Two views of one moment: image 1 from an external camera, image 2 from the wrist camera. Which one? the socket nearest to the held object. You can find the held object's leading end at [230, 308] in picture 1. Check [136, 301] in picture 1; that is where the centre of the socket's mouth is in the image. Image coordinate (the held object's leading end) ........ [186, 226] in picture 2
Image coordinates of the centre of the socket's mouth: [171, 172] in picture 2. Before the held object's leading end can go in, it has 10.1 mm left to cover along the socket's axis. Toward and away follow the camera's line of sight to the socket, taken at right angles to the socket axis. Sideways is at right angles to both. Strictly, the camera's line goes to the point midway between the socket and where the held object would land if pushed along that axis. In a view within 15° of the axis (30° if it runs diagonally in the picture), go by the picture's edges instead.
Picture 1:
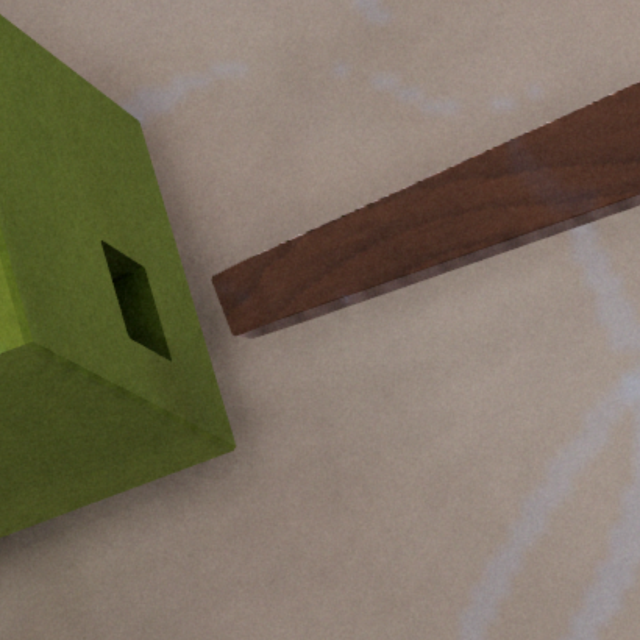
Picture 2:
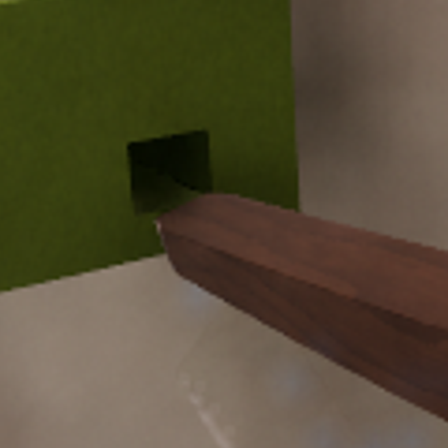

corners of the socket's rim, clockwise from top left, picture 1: [100, 238], [144, 267], [172, 362], [128, 337]
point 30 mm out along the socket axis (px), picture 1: [401, 201]
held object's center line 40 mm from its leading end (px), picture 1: [590, 165]
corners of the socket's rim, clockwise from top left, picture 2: [126, 143], [208, 128], [213, 199], [133, 216]
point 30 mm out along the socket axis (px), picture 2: [273, 220]
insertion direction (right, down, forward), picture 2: [-0.63, -0.15, 0.76]
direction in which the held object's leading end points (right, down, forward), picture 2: [-0.66, -0.11, 0.74]
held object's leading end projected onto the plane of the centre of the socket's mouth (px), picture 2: [157, 209]
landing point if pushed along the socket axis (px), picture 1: [141, 342]
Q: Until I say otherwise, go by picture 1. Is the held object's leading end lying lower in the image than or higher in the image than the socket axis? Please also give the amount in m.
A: lower, 0.004 m
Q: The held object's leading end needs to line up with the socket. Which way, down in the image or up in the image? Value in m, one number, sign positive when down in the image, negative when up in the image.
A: -0.004
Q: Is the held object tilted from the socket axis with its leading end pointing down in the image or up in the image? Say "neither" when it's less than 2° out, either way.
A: neither
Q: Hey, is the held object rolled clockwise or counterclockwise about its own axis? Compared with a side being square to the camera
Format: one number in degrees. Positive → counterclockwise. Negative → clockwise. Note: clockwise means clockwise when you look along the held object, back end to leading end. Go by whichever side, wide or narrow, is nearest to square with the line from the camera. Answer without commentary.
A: -6
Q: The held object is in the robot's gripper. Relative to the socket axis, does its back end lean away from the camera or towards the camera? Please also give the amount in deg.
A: away, 3°
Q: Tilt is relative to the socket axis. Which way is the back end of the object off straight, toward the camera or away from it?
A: Away from the camera, by 3°.
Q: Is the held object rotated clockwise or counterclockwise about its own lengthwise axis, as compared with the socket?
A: counterclockwise
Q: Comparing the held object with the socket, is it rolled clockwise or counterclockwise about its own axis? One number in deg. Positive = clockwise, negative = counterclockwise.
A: -12
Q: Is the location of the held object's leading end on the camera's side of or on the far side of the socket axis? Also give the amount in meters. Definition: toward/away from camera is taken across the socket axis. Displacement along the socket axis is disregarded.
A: camera's side, 0.004 m
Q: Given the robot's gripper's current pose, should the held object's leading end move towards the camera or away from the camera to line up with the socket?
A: away
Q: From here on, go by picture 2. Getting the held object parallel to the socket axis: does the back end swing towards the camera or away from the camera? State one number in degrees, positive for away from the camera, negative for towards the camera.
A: -1
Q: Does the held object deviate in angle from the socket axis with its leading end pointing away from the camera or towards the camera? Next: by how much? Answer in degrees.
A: towards, 1°
